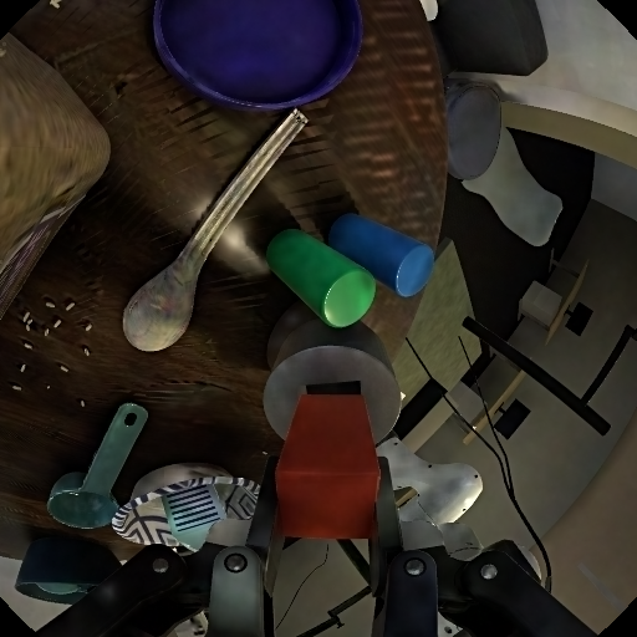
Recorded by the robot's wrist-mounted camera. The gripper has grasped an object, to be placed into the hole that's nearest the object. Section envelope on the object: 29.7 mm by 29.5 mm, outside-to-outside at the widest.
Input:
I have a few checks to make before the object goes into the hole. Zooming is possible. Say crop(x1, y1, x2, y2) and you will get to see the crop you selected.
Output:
crop(200, 310, 460, 570)
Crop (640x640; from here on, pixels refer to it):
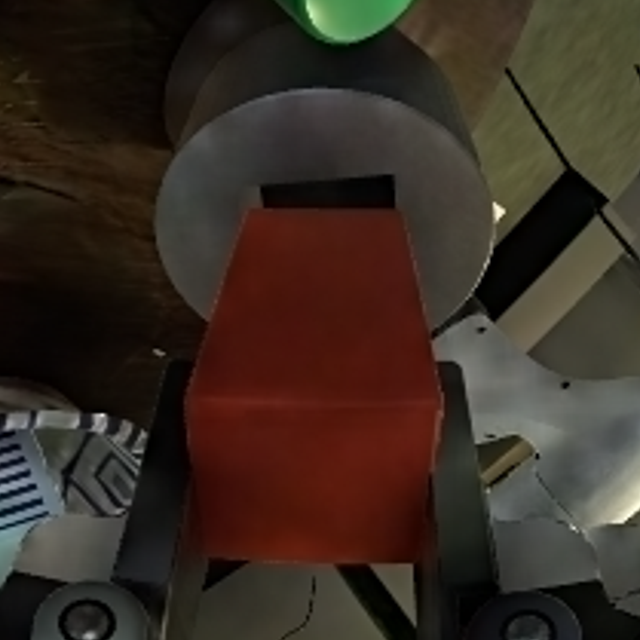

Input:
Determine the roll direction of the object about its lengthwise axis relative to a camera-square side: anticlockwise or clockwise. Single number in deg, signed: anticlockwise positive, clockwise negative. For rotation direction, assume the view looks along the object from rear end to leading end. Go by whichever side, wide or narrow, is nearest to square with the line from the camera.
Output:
2
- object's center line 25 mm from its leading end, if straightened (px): [319, 371]
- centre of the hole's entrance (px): [324, 245]

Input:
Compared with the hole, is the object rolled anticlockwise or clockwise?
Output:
clockwise

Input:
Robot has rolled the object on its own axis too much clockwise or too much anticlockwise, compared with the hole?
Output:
clockwise

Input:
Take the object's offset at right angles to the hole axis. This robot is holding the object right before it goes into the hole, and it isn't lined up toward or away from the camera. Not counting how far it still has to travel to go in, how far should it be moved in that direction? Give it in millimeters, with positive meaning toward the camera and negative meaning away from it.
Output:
-2.1 mm
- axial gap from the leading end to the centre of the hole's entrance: 13.2 mm
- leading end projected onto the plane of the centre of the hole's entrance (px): [325, 236]

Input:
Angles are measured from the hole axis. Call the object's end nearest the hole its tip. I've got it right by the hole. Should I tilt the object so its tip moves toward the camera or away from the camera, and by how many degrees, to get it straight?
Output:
Tip toward the camera, 12°
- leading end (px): [323, 277]
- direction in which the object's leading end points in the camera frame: [0.07, -0.13, 0.99]

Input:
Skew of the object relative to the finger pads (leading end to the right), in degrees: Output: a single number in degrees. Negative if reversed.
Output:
1

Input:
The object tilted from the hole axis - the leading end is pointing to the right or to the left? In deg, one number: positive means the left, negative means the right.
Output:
0
